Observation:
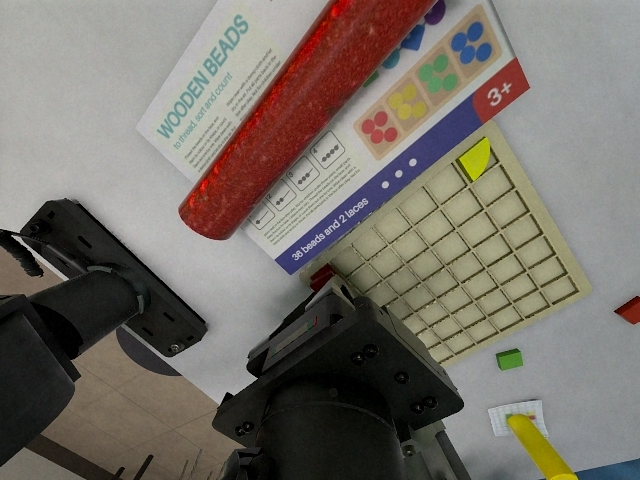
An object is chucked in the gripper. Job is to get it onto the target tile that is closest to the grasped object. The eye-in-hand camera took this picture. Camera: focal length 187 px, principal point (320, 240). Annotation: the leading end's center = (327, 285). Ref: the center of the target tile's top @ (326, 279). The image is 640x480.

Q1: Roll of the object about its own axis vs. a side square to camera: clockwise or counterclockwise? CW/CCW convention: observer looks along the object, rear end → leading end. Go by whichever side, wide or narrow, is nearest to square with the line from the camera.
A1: counterclockwise
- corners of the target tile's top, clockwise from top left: (310, 278), (327, 264), (343, 280), (326, 293)
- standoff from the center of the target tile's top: 18 mm

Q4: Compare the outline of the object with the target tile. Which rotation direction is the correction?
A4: Counterclockwise

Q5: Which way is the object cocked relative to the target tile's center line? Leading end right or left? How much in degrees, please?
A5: 0°

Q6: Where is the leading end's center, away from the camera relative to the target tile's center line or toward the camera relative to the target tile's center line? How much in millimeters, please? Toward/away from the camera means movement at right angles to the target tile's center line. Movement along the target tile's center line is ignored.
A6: toward, 4 mm

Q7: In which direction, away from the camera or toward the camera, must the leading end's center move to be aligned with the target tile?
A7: away
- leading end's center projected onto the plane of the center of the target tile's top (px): (327, 276)
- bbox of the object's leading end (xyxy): [309, 269, 345, 300]
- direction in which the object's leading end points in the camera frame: [0.04, -0.36, 0.93]
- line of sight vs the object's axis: 35°
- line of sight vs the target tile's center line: 31°
